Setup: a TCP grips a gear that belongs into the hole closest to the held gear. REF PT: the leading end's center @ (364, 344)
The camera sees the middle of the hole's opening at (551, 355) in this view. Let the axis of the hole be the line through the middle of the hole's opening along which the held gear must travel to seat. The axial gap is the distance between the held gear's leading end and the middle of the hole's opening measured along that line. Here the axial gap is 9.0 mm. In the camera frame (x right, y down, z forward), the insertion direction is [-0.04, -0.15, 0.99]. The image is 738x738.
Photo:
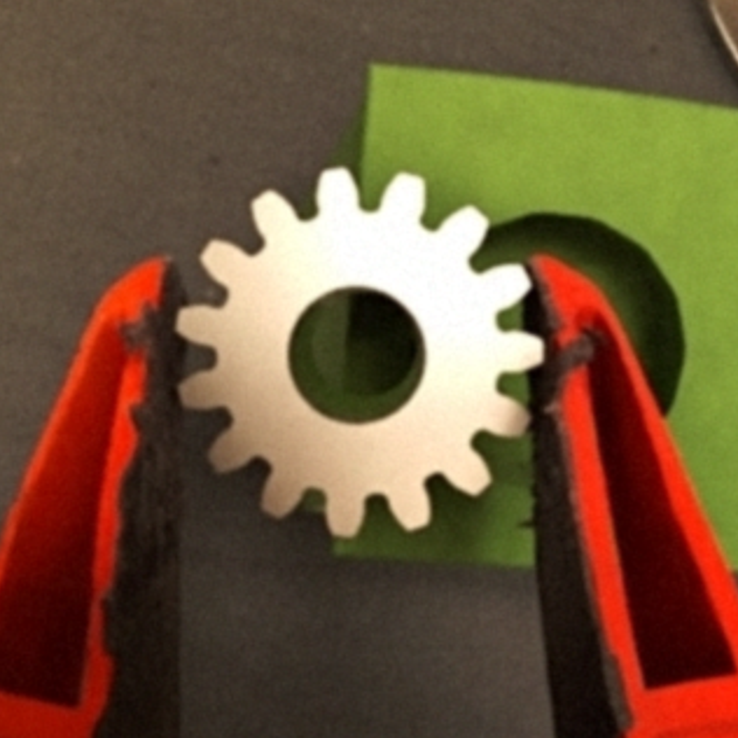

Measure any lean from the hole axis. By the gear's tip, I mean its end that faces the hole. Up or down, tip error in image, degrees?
Down 7°
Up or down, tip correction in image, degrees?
Up 7°
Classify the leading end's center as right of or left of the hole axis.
left
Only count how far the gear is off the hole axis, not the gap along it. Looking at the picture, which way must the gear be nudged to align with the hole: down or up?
Down
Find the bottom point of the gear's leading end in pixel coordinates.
(366, 492)
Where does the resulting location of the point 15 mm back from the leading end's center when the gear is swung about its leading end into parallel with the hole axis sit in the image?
(360, 365)
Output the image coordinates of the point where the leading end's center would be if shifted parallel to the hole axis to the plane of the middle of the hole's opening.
(366, 334)
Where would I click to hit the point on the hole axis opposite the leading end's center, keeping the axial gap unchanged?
(562, 366)
